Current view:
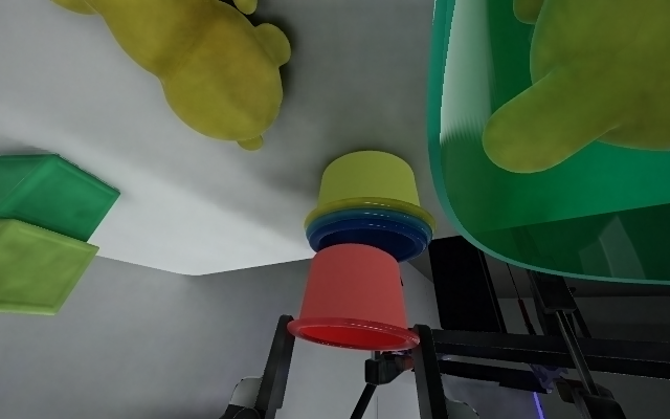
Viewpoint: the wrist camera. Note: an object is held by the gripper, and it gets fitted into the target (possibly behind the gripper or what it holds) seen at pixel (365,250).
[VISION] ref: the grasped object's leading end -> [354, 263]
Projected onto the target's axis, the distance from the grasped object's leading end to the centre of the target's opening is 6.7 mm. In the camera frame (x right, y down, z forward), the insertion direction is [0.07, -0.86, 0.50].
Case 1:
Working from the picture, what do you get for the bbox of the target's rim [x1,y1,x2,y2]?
[317, 229, 416, 264]
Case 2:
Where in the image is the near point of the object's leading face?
[353, 241]
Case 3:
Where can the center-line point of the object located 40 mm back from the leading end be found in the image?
[351, 332]
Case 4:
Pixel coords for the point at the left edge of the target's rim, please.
[318, 248]
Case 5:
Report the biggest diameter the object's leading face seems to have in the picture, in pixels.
83 px
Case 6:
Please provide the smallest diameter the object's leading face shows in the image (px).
37 px
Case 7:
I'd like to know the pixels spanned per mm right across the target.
1.6
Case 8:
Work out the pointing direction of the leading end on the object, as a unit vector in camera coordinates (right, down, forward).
[0.10, -0.76, 0.64]
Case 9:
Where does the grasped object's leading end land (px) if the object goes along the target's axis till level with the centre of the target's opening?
[354, 253]
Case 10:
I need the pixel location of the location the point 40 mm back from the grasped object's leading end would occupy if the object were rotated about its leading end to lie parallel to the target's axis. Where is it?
[352, 333]
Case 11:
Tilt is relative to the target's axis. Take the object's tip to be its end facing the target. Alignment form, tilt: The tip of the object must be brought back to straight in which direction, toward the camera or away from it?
The tip must be brought back 10° toward the camera.
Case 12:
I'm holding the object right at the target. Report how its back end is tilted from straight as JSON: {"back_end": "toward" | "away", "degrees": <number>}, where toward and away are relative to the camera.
{"back_end": "toward", "degrees": 10}
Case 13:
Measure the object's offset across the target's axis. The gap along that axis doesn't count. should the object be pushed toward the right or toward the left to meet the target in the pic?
toward the right
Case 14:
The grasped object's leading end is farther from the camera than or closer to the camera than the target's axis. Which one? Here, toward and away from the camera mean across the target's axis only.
Farther
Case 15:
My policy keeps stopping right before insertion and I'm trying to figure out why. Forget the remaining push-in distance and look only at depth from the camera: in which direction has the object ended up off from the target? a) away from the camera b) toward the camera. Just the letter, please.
a
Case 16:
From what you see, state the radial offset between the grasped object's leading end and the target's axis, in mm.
11 mm
